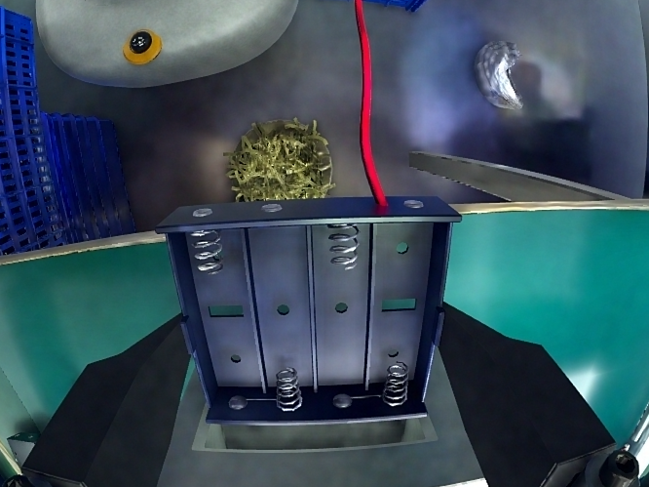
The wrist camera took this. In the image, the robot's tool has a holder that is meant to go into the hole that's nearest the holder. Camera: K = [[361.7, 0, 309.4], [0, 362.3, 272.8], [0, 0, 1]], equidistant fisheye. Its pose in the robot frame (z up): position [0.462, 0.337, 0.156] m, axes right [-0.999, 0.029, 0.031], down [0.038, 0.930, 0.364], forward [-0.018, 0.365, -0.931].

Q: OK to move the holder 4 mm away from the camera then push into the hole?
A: Not yet. Tilt the holder's tail end 4° away from the camera, pivoting on its leading end. Then make that move, and push it straight in.

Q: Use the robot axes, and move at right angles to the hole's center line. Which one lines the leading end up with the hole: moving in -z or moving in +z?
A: -z

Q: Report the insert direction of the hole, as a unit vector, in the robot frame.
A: [0.00, 1.00, 0.00]

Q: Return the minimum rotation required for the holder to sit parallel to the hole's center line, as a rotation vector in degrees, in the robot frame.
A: [4, 0, -1]
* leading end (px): (316, 406)
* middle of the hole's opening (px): (314, 424)
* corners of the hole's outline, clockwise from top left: (215, 404), (410, 396), (425, 439), (203, 448)
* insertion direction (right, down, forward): [0.03, 0.93, 0.37]
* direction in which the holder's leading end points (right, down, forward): [0.04, 0.90, 0.43]
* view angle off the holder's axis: 43°
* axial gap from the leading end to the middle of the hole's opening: 12 mm
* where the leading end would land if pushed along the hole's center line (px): (316, 433)
